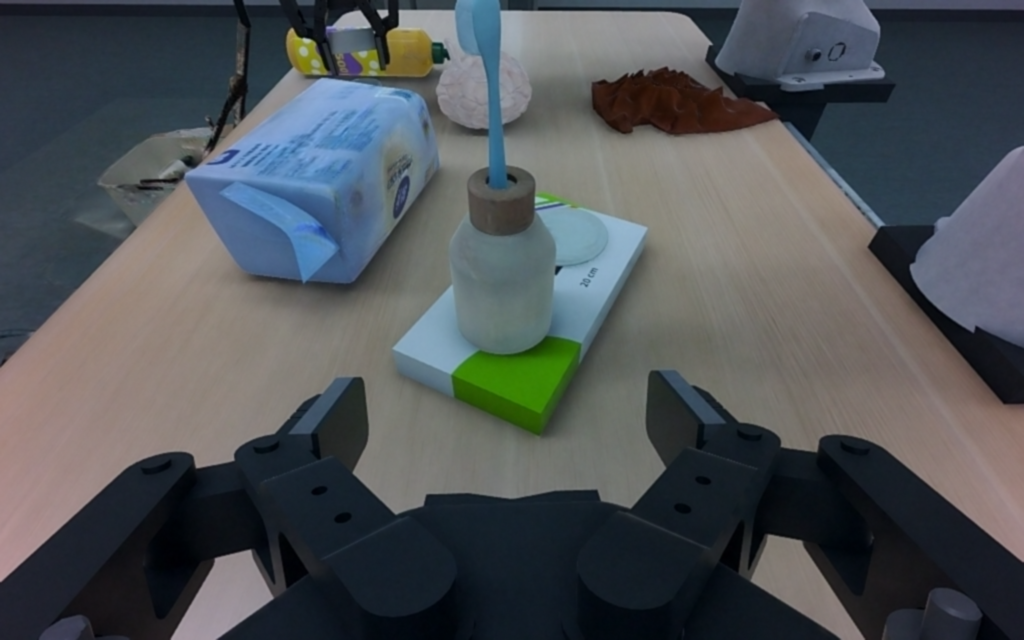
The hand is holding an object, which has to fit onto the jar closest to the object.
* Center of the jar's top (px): (363, 84)
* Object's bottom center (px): (355, 51)
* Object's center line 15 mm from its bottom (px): (351, 37)
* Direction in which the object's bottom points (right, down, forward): [0.09, 0.85, 0.52]
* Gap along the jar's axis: 35.8 mm
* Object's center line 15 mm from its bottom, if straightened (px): (352, 37)
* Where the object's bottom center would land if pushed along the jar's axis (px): (361, 82)
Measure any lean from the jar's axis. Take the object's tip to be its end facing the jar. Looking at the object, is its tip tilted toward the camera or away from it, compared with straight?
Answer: toward
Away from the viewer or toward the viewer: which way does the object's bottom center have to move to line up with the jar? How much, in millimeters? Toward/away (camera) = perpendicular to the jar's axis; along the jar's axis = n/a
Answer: Unclear from this view: probably between 14.0 mm toward and 1.0 mm away. I'd look again from closer, or from another side.
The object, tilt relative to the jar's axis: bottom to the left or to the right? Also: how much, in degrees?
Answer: 1.3 degrees right
